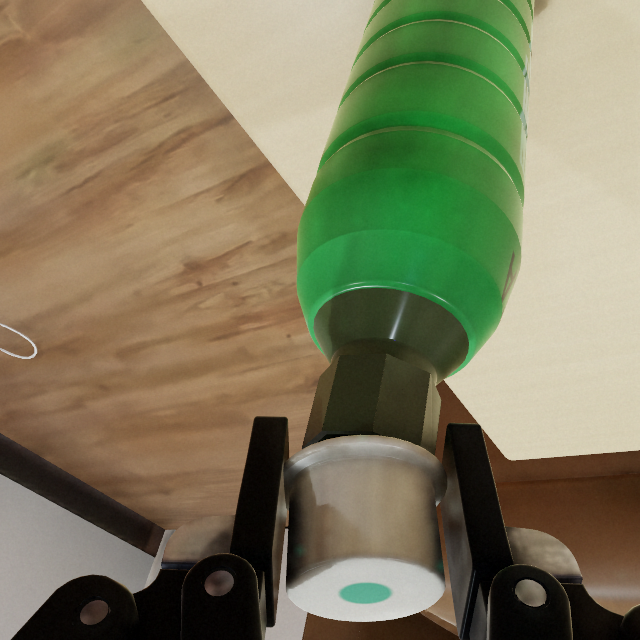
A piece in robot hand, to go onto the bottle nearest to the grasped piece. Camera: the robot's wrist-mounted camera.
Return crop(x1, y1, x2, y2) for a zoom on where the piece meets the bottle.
crop(230, 310, 560, 640)
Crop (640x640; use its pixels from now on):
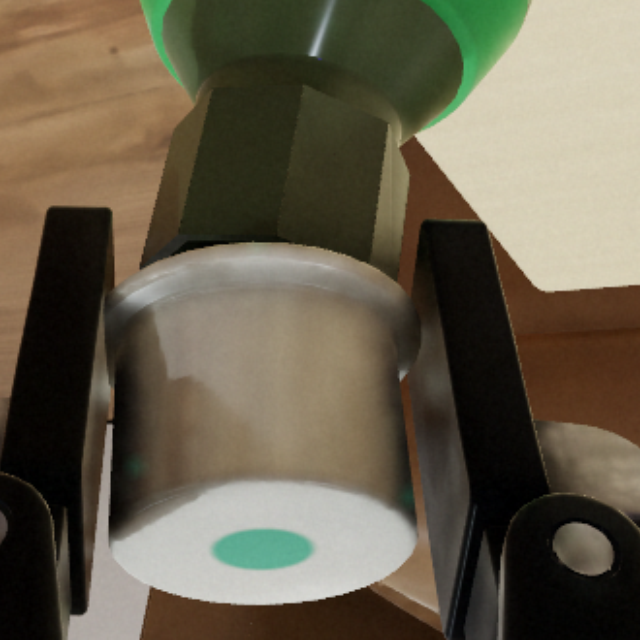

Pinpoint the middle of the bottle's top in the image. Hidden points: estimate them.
[263, 294]

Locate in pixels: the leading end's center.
[254, 333]

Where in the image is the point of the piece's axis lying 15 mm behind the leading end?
[260, 465]

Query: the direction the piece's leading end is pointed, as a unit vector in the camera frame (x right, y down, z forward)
[0.00, -0.72, 0.70]

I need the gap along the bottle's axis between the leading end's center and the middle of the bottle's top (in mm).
6.7

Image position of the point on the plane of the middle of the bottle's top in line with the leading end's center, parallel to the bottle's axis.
[264, 278]

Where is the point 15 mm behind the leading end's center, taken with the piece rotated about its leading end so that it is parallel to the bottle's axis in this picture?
[228, 469]

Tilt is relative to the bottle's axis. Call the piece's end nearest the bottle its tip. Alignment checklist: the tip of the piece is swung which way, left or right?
left

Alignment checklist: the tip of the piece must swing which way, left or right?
right

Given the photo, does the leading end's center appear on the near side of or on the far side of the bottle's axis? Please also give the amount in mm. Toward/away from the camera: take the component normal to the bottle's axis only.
4.1 mm to the near side

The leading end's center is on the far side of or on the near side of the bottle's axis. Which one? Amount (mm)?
4.1 mm to the near side

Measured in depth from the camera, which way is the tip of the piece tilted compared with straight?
Away from the camera

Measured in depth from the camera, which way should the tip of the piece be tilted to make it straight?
Toward the camera
